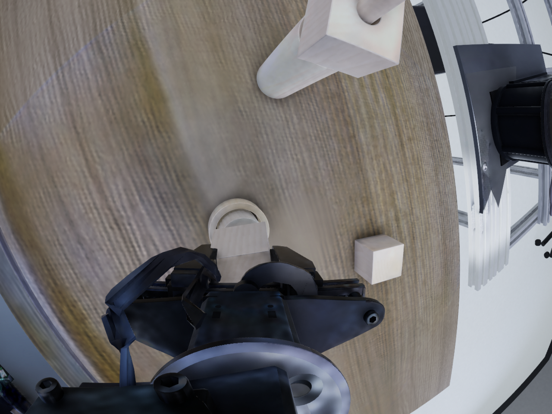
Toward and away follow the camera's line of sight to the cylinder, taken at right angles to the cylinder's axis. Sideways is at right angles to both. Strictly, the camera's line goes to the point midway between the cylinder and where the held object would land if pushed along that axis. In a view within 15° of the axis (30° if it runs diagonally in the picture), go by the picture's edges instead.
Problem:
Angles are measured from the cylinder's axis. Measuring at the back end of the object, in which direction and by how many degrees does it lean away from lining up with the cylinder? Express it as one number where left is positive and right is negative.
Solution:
+13°
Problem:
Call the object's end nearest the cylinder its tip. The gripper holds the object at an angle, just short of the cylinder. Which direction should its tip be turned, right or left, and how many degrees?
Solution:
Left, 13 degrees
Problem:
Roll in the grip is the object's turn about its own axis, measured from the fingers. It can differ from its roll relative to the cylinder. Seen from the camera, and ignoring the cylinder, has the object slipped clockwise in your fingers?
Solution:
No
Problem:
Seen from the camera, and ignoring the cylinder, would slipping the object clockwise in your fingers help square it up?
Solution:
Yes
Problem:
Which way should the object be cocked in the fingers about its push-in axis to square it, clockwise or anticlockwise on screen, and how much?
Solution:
clockwise, 10°
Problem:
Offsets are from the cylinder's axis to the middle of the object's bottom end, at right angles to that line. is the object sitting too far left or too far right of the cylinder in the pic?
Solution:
too far left
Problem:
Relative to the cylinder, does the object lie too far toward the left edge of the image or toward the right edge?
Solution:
It lies too far toward the left edge.
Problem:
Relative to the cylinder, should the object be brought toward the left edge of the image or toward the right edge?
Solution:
It should be brought toward the right edge.
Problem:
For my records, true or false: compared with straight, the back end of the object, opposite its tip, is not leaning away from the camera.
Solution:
False
